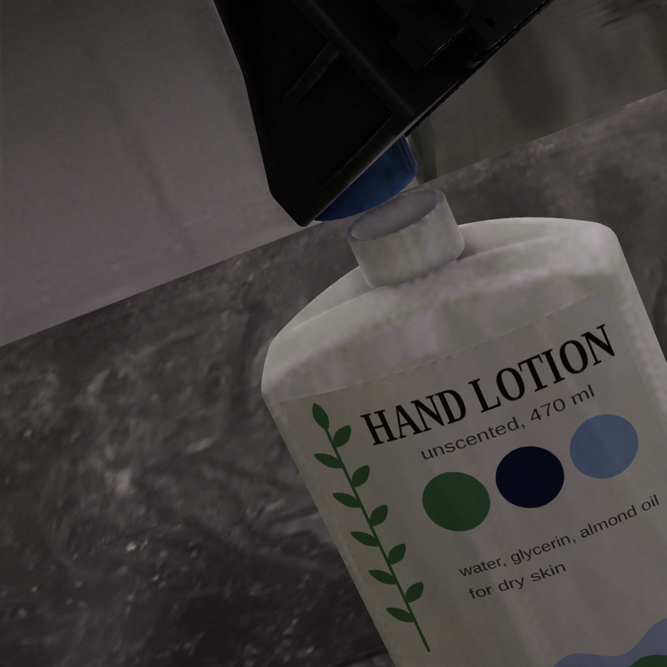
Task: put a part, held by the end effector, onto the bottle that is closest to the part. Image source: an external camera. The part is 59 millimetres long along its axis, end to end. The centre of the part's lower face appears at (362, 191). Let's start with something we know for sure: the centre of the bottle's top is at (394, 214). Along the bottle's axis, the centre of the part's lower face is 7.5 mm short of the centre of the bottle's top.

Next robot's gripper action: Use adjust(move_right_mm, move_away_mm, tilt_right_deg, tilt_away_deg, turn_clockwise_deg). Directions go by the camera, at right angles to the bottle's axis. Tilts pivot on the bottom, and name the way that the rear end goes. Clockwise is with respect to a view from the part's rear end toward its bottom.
adjust(5.0, -3.8, 0, 0, 0)
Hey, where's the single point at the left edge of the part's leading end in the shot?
(306, 216)
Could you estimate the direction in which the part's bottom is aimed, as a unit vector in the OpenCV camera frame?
[0.39, 0.85, 0.36]
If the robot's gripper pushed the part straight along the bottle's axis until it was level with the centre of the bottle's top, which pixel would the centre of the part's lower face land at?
(374, 218)
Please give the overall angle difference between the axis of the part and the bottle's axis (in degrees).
0 degrees
